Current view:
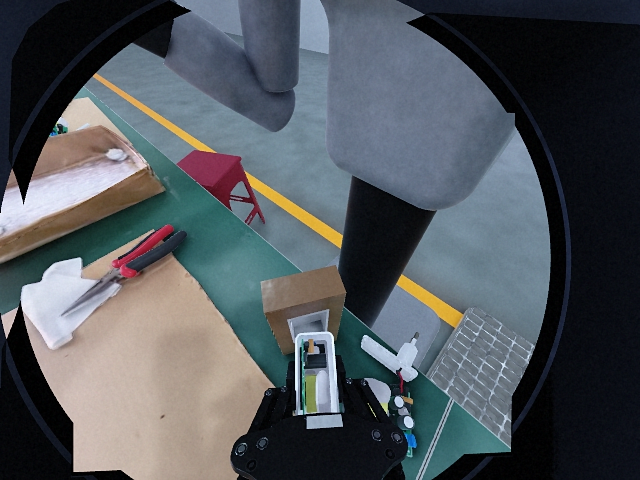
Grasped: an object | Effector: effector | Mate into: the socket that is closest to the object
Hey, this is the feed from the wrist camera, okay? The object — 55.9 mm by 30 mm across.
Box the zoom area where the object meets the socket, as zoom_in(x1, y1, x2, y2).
zoom_in(240, 280, 400, 440)
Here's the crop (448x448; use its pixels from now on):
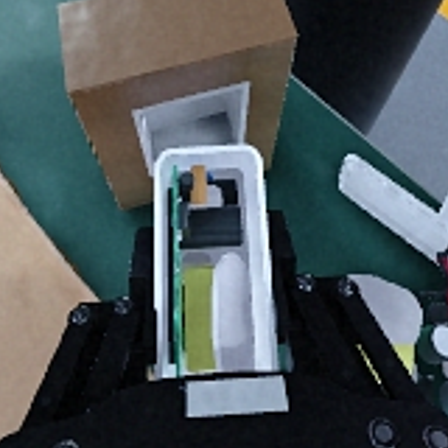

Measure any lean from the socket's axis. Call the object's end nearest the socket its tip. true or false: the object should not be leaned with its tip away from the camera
false

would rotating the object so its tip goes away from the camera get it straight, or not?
yes
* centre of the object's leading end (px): (206, 156)
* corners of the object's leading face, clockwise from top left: (159, 148), (255, 143), (243, 162), (168, 166)

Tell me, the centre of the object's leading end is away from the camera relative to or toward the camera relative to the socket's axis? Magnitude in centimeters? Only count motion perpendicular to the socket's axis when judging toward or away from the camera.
Hard to tell from this view: probably between 0.20 cm toward and 0.90 cm away. I'd look again from closer, or from another side.
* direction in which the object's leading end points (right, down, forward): [-0.06, -0.87, 0.48]

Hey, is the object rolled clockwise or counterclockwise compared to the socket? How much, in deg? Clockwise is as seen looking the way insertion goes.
0 deg
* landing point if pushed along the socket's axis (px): (201, 132)

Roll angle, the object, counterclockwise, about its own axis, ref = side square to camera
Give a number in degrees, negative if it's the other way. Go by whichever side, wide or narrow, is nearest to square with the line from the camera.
-1
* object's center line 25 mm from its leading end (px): (210, 246)
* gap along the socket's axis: 0.78 cm
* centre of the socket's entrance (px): (195, 134)

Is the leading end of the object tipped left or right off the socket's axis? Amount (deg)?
12 deg right

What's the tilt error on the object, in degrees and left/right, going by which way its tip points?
12° right
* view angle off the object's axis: 85 deg
